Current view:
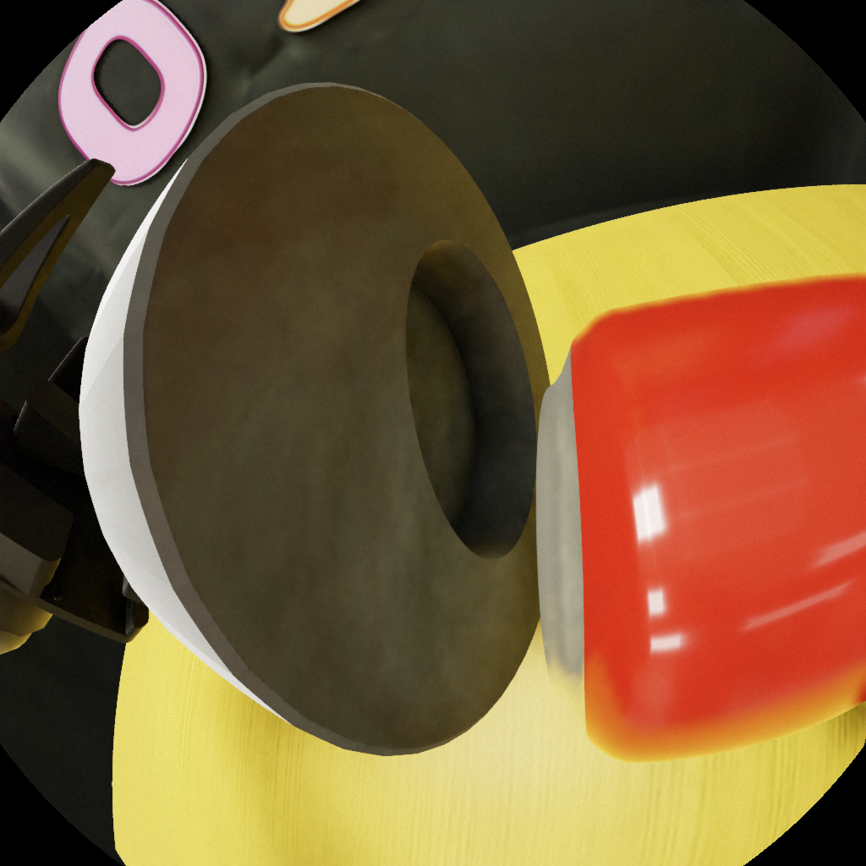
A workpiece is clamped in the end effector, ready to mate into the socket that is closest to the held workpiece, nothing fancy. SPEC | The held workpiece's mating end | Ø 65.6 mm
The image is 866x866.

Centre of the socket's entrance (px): [495, 395]
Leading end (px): [569, 541]
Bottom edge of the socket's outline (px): [507, 553]
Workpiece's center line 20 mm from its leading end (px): [694, 527]
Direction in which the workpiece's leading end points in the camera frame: [-0.87, 0.15, 0.46]
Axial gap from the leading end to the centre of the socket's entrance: 16.7 mm
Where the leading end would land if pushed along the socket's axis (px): [472, 541]
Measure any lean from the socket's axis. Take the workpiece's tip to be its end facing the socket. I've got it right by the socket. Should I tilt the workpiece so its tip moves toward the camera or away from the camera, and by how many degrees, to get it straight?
Tip away from the camera, 1.6°
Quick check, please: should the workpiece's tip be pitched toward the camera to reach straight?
No
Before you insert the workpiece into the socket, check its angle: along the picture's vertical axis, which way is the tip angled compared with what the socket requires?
Down
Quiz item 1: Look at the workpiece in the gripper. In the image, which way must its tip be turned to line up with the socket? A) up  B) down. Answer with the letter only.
A
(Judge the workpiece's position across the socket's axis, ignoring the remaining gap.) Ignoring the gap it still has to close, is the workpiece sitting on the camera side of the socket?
Yes
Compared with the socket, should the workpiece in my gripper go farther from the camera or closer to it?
It should go farther from the camera.
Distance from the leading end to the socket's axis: 32.8 mm
